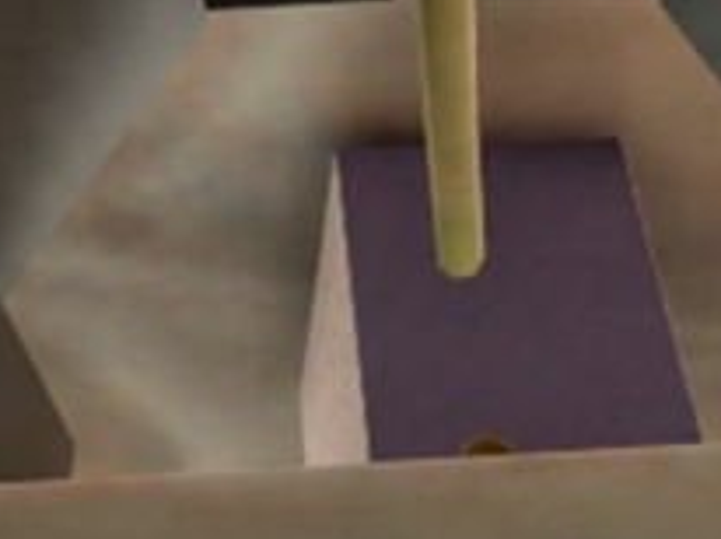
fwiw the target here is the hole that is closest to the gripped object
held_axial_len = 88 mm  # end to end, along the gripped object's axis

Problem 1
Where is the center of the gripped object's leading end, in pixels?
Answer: [460, 257]

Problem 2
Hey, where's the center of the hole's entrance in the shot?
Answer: [489, 460]

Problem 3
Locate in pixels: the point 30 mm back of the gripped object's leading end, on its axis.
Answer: [452, 73]

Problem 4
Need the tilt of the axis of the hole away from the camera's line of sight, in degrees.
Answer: 30.8°

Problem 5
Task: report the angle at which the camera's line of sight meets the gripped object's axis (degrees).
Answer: 24.0°

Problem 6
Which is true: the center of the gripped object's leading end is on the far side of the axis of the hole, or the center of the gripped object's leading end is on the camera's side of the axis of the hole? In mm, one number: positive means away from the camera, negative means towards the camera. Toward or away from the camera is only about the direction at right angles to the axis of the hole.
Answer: -2.3

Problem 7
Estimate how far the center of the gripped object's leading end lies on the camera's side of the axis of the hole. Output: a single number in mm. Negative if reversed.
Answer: 2.3

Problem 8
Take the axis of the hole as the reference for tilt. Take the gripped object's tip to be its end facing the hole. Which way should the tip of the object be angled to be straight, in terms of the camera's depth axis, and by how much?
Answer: Toward the camera, 13.8°

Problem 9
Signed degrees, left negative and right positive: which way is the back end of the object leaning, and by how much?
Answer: -5.9°
